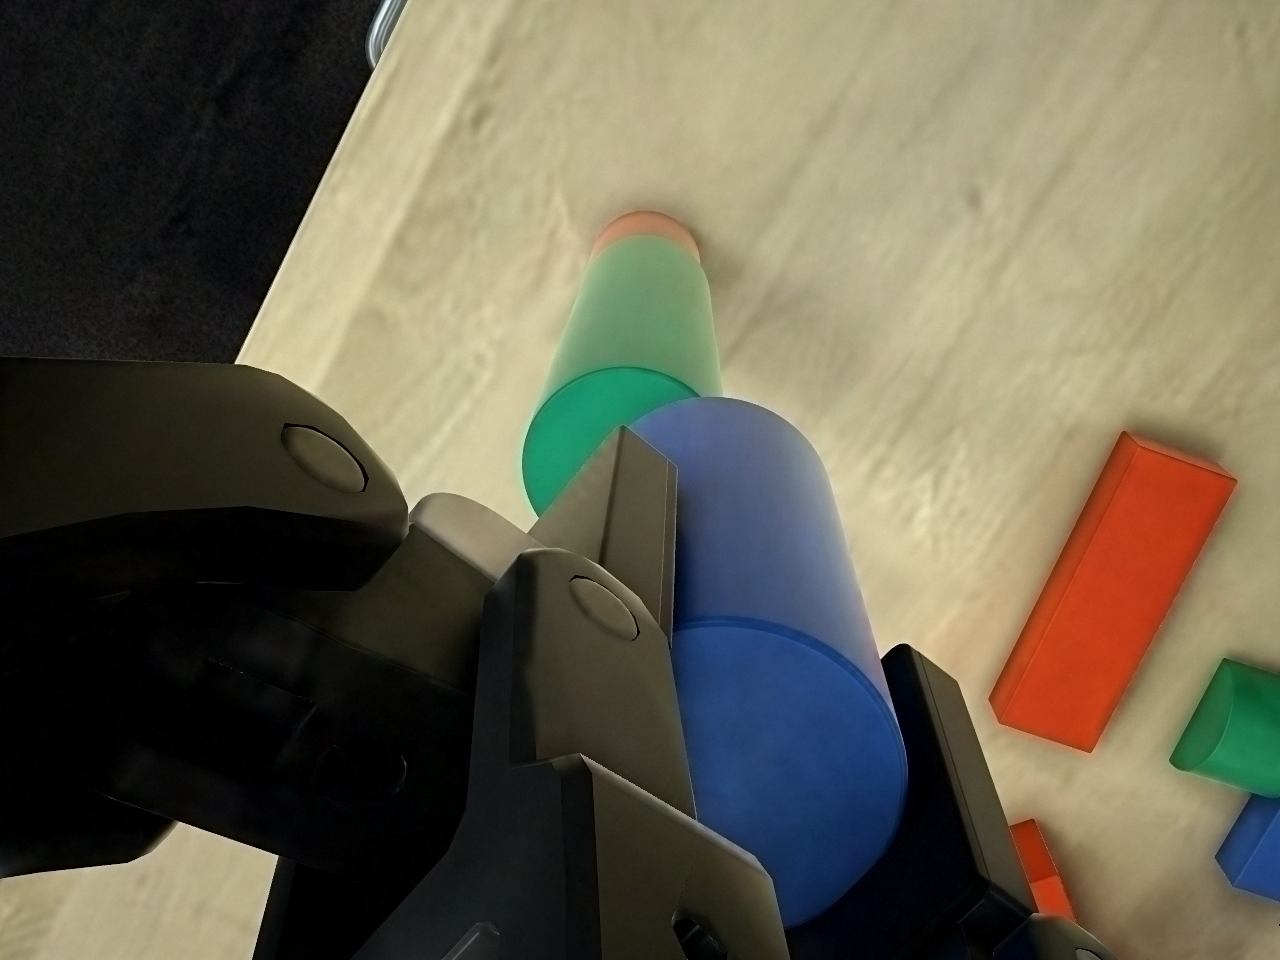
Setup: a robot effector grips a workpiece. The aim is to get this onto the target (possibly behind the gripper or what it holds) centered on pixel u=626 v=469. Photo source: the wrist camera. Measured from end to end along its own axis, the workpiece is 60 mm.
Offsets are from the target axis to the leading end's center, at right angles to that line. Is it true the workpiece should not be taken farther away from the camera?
No
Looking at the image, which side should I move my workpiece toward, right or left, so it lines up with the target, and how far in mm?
Left, 11.1 mm
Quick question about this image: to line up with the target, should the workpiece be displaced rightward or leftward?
It should be displaced leftward.
